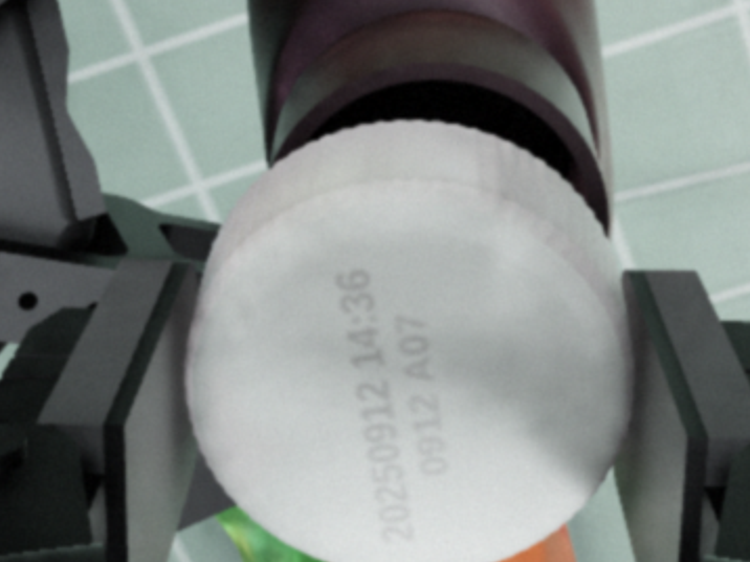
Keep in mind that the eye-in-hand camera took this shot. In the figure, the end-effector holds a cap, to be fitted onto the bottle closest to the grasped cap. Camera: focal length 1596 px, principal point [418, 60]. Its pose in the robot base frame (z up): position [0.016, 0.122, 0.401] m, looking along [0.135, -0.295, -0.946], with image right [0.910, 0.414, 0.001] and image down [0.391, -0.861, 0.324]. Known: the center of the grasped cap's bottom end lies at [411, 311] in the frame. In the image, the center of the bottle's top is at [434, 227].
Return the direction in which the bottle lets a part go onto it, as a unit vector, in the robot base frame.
[0.00, 0.00, -1.00]

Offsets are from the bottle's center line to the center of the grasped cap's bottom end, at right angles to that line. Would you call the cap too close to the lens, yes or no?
No

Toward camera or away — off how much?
7.6 mm away from the camera.

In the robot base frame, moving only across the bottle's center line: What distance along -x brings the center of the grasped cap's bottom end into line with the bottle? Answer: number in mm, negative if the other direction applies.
1.1

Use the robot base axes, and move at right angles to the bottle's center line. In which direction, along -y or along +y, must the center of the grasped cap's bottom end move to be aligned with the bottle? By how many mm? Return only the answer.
+y, 7.8 mm

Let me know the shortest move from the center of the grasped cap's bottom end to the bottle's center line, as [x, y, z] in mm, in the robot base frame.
[-1.1, 7.8, 0.0]

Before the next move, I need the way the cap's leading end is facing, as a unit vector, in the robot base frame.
[0.00, 0.03, -1.00]

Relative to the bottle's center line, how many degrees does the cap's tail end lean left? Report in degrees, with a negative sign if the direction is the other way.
0.8

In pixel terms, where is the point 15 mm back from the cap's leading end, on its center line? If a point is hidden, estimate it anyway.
[409, 394]

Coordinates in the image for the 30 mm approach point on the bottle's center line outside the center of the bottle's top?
[437, 382]

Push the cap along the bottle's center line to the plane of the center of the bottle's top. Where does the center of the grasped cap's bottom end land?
[412, 295]

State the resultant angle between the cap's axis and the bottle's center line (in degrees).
1.8°
